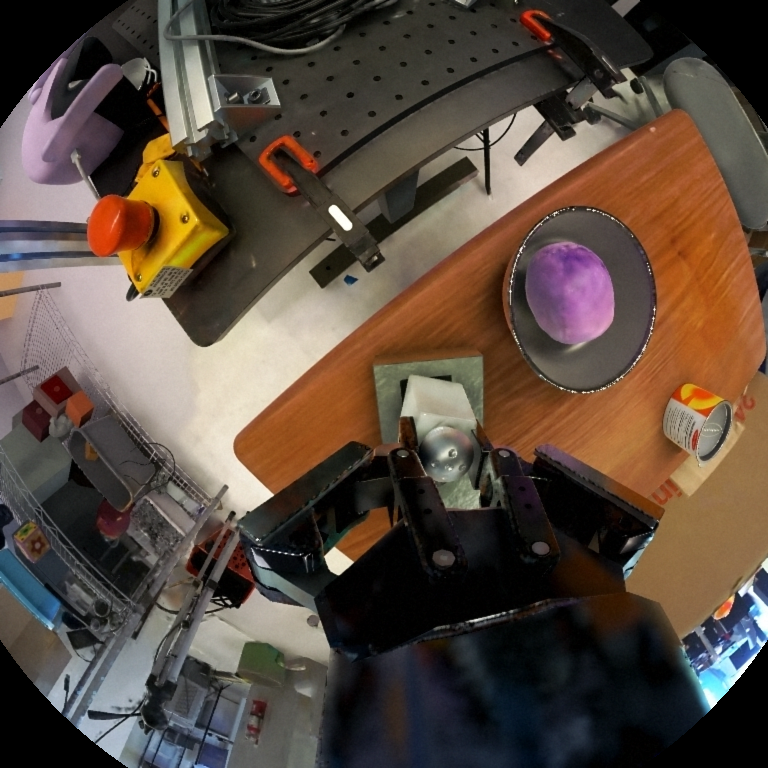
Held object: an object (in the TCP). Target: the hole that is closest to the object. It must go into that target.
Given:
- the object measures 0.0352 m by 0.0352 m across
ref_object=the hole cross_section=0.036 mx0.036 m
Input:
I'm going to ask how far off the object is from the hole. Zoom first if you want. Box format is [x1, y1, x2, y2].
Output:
[360, 340, 510, 490]
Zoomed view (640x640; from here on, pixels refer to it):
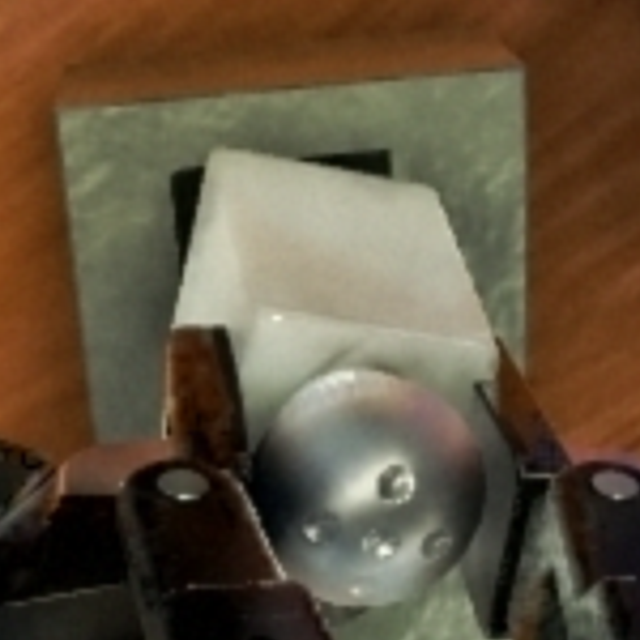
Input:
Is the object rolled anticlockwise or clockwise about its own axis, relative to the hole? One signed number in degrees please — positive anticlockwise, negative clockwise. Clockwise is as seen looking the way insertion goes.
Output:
-16.3
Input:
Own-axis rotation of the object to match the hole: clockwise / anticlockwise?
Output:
Anticlockwise
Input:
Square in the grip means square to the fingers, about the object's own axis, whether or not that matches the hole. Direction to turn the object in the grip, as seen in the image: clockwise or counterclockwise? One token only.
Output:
counterclockwise
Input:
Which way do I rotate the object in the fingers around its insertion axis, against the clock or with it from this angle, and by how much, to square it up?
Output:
Against the clock, 8.5°
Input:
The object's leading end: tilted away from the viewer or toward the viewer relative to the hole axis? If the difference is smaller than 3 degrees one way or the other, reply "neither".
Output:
neither
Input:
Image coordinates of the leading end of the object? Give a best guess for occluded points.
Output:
(300, 273)
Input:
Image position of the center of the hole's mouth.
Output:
(296, 270)
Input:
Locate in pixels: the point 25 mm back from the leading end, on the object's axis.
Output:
(319, 337)
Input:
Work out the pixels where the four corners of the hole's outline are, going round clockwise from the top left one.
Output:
(168, 169), (408, 147), (414, 364), (189, 387)
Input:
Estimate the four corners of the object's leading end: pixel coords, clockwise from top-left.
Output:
(210, 142), (437, 185), (382, 394), (164, 358)
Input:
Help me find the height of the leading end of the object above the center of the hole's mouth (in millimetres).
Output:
1
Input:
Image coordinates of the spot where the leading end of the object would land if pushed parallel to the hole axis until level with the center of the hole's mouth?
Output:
(299, 272)
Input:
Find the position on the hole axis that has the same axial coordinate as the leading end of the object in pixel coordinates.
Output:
(297, 272)
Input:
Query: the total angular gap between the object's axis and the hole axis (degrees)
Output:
1.5
